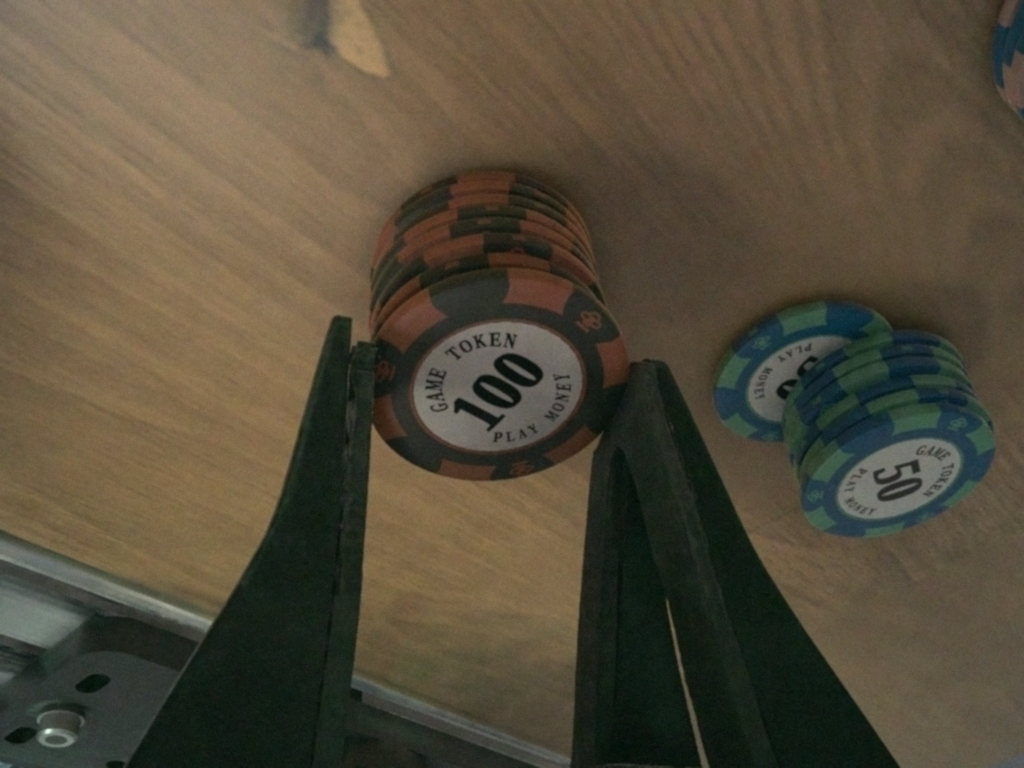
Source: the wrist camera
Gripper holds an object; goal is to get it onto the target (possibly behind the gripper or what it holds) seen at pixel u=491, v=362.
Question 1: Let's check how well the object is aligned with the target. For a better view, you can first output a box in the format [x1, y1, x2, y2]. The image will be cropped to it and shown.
[280, 150, 700, 570]
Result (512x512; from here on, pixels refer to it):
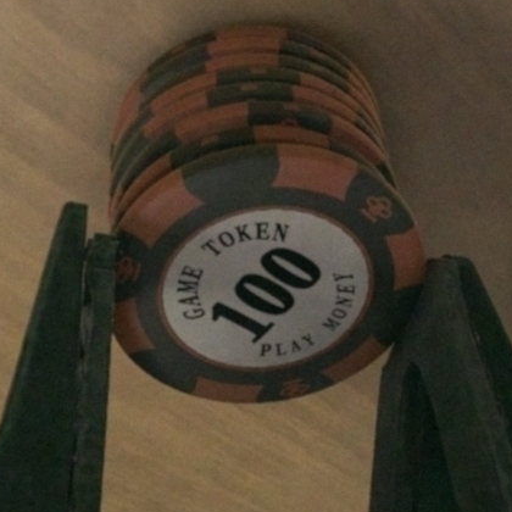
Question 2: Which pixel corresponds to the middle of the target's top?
(257, 259)
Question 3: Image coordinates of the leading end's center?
(263, 276)
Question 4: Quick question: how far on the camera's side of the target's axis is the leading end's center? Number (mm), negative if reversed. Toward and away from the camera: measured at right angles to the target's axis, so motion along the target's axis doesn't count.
6.4
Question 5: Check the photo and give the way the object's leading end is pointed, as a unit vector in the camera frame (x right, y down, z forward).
[-0.13, -0.65, 0.75]
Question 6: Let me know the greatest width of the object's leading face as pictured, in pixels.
321
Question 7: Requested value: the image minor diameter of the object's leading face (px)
245
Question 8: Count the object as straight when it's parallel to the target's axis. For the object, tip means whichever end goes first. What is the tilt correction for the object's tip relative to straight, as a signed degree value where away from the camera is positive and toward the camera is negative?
-3.6°
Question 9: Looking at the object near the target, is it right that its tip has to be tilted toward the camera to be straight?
Yes
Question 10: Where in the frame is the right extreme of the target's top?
(404, 237)
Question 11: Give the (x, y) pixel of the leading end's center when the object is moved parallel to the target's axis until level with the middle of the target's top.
(255, 223)
